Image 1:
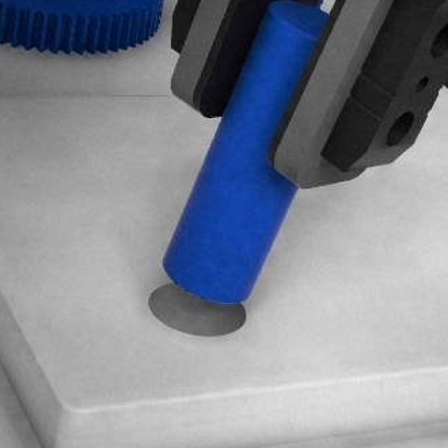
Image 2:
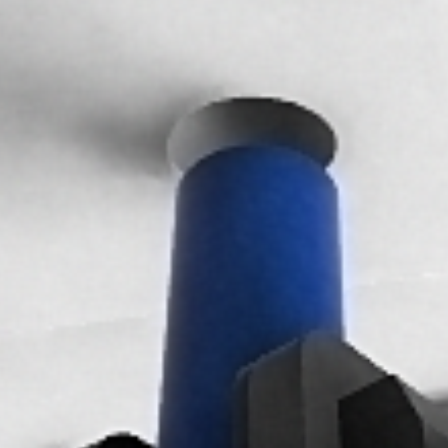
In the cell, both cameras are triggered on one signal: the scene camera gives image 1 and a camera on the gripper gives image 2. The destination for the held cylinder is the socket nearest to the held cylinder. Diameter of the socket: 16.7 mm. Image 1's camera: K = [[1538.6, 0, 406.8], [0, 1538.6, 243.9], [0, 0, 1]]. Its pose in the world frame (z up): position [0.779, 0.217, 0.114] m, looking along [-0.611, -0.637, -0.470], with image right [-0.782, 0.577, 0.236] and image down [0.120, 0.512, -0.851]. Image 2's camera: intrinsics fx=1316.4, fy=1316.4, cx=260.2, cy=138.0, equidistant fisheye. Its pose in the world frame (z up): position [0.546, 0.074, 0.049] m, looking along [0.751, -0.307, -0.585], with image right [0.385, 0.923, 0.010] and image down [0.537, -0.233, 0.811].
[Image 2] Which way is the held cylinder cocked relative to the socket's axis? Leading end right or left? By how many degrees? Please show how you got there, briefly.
Leading end at (257, 200)
10 mm back along its center line: (256, 277)
If it were straight, that would be at (258, 289)
The difference has a component of 2.3 px left
At about 10.7 px/mm, that's 2.3 / 10.7 = 0.2 mm
Its tail end leans asin(0.2 / 10) = 1° that way, so its leading end points right
Final answer: right, 1°
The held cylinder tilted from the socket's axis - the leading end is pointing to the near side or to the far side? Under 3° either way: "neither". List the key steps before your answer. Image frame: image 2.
If it were straight, the held cylinder would be seen about 57° from end-on
It's seen about 46° from end-on
Its tail end leans 57 - 46 = 11° to the near side, so its leading end points to the far side
Final answer: far side
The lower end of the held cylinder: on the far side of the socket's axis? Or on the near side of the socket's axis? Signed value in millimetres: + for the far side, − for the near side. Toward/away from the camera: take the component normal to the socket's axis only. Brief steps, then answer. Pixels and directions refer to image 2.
Image 2: leading end at (257, 200), socket at (252, 149)
Image 1: leading end at (206, 278), socket at (197, 307)
Let g be the gap along the axis, d the offset away from image 2's camera, and s the offset to the right in image 2
s ≈ 0.5 mm
In image 2 it looks 5.0 mm out along the axis: 0.82 g + 0.58 d = 5.0
In image 1 it looks 0.4 mm across the axis (right is positive): -0.97 d + 0.23 s = 0.4
Solving: g = 6.3 mm, d = -0.3 mm
Final answer: -0.3
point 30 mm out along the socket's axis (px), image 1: (229, 155)
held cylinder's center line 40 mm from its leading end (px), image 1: (295, 73)
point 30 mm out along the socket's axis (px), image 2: (254, 423)
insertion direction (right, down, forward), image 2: [-0.01, -0.81, 0.59]
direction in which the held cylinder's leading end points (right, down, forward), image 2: [0.01, -0.68, 0.73]
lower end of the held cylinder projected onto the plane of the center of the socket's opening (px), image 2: (257, 147)
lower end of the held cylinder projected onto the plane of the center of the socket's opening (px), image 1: (199, 309)
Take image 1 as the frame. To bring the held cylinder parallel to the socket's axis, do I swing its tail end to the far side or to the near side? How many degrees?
near side, 4°
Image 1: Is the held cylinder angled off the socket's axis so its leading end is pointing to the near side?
yes
